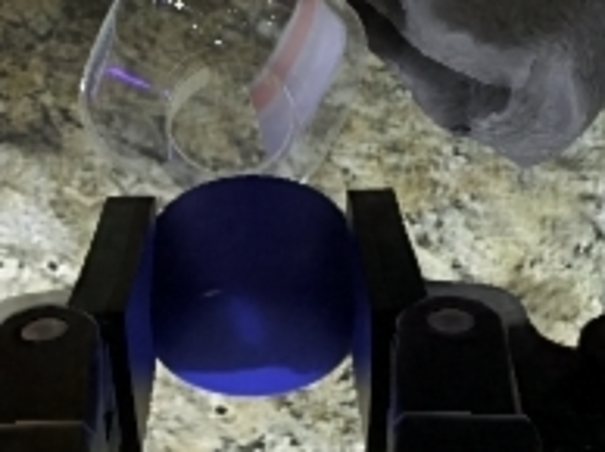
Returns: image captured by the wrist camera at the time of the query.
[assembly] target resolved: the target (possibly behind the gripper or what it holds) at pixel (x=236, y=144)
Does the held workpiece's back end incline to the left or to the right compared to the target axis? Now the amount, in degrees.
left, 6 degrees

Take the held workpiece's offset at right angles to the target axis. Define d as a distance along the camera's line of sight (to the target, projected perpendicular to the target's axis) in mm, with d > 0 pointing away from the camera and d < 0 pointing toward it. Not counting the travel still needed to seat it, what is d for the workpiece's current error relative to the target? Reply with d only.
6.2

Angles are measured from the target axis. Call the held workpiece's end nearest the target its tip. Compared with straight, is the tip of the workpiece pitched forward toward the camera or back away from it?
The tip is pitched forward toward the camera.
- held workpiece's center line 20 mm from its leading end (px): (253, 351)
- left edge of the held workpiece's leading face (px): (151, 254)
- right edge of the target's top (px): (305, 132)
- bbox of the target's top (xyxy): [167, 78, 304, 208]
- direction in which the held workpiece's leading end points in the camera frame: [0.00, -0.60, 0.80]
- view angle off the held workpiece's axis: 48 degrees
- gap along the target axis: 29.9 mm
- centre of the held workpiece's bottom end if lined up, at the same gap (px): (247, 209)
